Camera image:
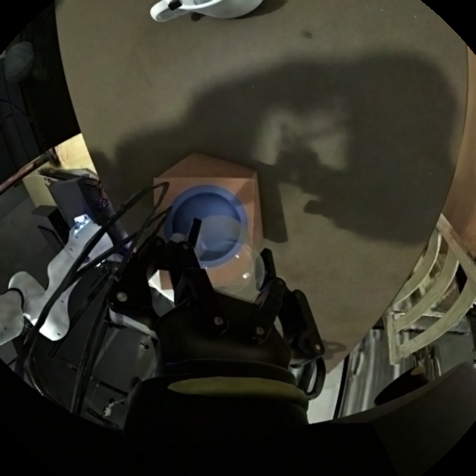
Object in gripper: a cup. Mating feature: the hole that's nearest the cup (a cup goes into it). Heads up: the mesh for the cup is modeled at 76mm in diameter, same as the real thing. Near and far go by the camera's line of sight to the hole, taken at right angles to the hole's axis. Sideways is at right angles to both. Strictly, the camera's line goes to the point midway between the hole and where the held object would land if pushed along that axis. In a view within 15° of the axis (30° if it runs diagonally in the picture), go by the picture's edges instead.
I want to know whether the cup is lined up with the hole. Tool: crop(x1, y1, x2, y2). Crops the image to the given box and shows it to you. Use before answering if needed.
crop(110, 160, 300, 350)
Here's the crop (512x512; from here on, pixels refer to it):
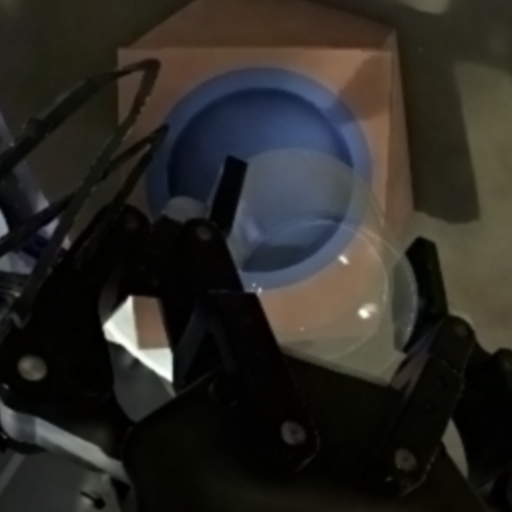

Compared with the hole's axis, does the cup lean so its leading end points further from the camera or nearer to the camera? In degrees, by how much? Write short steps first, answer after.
If it were straight, the cup would be seen about 20° from end-on
It's seen about 14° from end-on
Its rear end leans 20 - 14 = 6° nearer to the camera, so its leading end points further from the camera
Final answer: 6° further

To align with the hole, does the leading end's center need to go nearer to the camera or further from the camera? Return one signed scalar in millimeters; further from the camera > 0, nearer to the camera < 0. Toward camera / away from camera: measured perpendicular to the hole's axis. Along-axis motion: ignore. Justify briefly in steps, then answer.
Leading end at (292, 242), hole at (261, 183)
Gap along the axis ≈ 8.2 mm
Pushed straight in, it lands at (289, 236)
Its miss has a component of 60.5 px further from the camera
Scale that way ≈ 2.34 px/mm
Offset = 60.5 / 2.34 = 25.9 mm
Final answer: -25.9

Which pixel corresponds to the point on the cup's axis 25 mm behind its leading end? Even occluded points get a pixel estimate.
(300, 257)

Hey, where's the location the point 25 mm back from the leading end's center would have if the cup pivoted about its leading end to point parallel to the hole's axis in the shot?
(303, 263)
